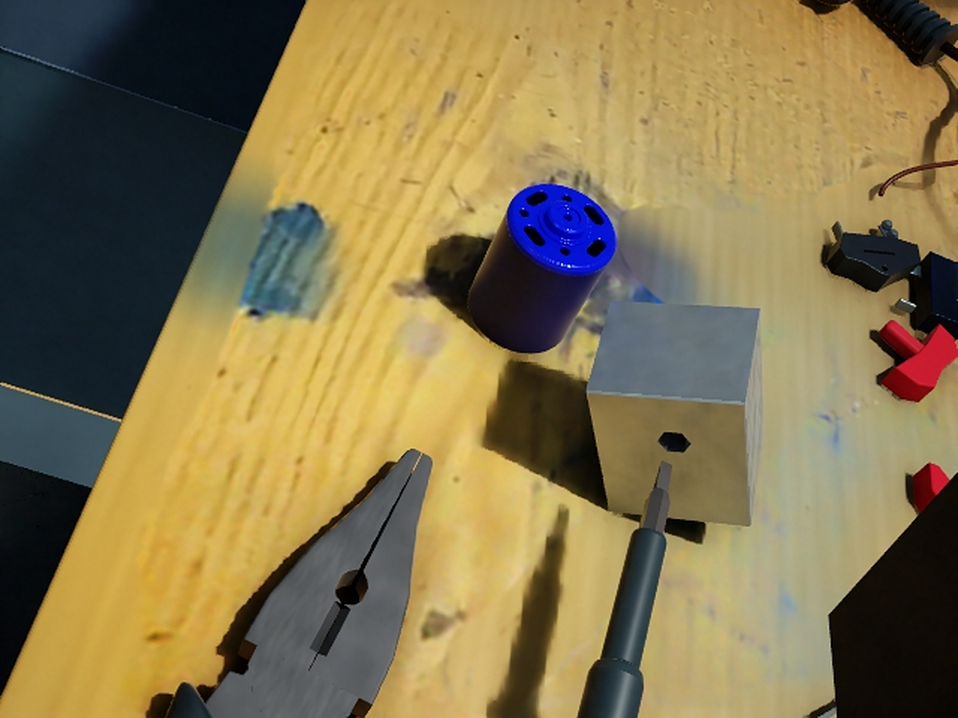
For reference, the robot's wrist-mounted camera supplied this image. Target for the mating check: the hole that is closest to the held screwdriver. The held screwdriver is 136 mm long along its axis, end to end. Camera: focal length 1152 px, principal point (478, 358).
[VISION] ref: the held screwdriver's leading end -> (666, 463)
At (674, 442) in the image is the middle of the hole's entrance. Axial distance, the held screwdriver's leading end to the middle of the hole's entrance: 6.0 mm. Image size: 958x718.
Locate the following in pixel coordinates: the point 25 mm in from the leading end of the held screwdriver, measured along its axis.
(641, 569)
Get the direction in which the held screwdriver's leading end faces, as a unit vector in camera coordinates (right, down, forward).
[0.29, -0.77, 0.57]
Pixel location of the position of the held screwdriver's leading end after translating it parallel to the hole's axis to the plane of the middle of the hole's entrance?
(671, 440)
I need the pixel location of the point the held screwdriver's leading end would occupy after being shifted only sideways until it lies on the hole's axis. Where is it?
(669, 465)
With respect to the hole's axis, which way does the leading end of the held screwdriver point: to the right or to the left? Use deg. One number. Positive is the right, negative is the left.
1.3
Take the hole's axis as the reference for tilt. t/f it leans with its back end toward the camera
false
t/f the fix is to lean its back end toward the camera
true
